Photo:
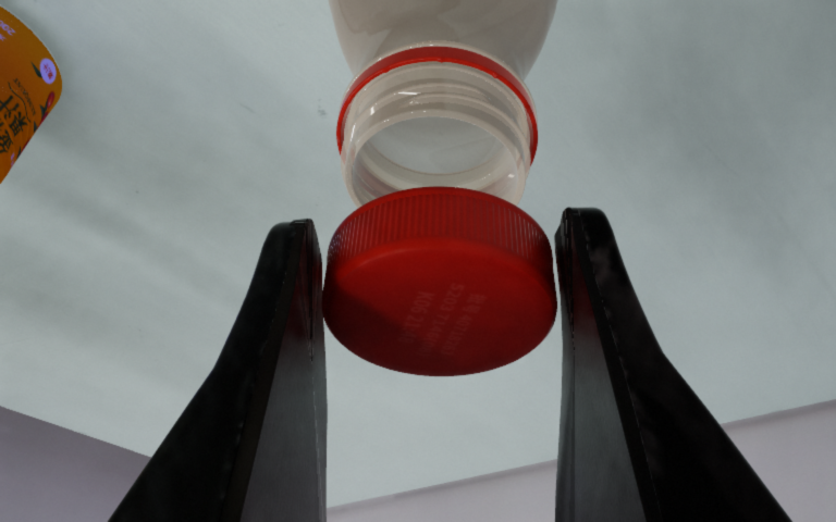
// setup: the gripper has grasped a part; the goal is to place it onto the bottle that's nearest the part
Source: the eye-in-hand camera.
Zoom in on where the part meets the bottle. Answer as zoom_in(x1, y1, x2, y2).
zoom_in(270, 0, 630, 360)
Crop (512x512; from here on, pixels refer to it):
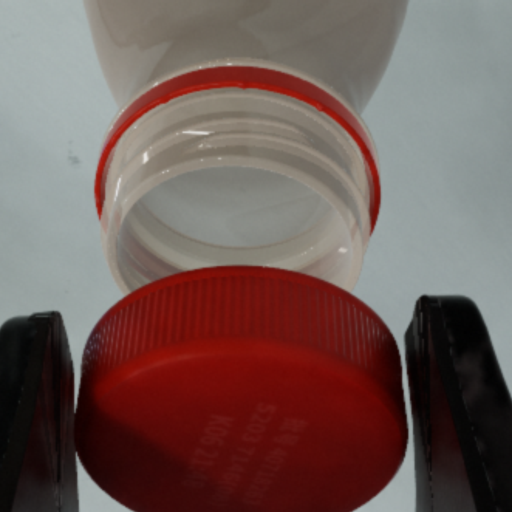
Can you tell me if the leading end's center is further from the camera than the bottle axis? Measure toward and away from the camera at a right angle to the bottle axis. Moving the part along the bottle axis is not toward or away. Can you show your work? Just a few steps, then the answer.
Leading end at (240, 380), bottle at (233, 262)
Gap along the axis ≈ 15.5 mm
Pushed straight on, it lands at (243, 291)
Its miss has a component of 29.1 px further from the camera
Scale that way ≈ 5.22 px/mm
Offset = 29.1 / 5.22 = 5.6 mm
Final answer: Yes
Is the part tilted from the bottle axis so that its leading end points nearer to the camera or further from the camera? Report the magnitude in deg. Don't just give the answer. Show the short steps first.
If it were straight, the part would be seen about 52° from end-on
It's seen about 51° from end-on
Its back end leans 52 - 51 = 1° nearer to the camera, so its leading end points further from the camera
Final answer: Further, 1 deg
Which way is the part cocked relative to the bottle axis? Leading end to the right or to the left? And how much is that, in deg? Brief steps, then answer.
Leading end at (240, 380)
10 mm back along its center line: (239, 445)
If it were straight, that would be at (237, 446)
The difference has a component of 1.7 px to the right
At about 8.38 px/mm, that's 1.7 / 8.38 = 0.2 mm
Its back end leans asin(0.2 / 10) = 1° that way, so its leading end points to the left
Final answer: Left, 1 deg
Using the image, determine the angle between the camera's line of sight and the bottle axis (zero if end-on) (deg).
44 deg
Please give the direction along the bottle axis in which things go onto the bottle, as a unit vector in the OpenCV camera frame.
[0.05, -0.78, 0.62]
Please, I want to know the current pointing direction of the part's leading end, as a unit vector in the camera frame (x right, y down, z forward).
[0.03, -0.77, 0.64]
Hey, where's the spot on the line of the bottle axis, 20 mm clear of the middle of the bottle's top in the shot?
(227, 380)
